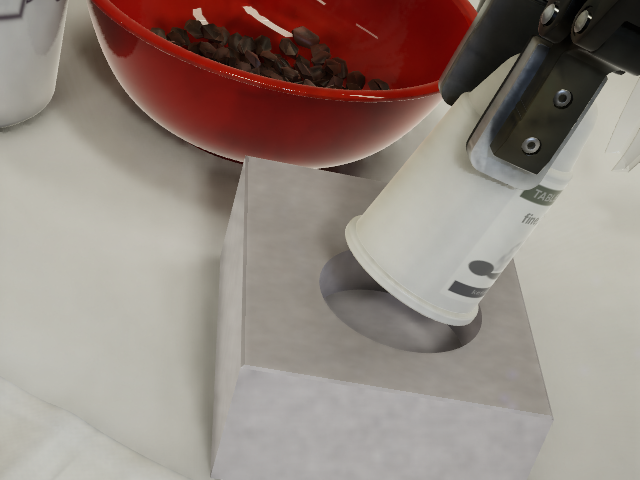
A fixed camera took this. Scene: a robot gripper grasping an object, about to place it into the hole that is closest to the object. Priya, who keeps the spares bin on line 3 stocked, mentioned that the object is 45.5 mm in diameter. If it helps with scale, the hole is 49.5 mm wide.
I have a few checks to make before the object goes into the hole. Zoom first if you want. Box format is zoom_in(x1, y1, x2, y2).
zoom_in(200, 120, 540, 460)
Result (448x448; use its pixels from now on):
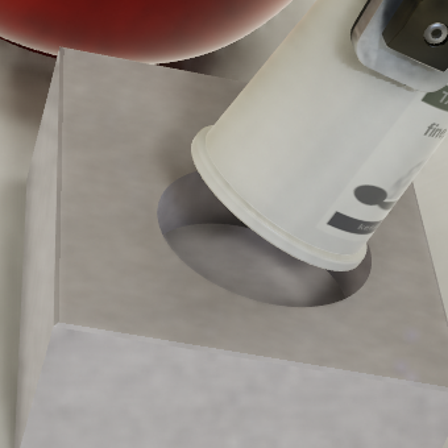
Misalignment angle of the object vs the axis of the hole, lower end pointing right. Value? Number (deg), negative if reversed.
-17
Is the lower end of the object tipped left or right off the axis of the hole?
left
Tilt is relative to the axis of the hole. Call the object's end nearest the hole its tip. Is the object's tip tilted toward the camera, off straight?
Yes.
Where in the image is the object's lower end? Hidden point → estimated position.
x=275, y=201
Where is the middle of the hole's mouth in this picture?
x=265, y=234
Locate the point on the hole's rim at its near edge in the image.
x=243, y=296
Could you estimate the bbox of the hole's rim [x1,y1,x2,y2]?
[157, 167, 371, 307]
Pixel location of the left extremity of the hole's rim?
x=160, y=197
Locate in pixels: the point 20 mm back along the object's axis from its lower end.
x=328, y=133
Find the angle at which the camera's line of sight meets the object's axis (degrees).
70
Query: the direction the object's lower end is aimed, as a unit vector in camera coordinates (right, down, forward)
[-0.55, 0.75, 0.36]
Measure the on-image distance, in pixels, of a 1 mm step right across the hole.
4.5
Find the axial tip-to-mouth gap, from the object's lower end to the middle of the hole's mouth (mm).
9.4
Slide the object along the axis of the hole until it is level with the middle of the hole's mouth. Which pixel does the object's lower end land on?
x=264, y=234
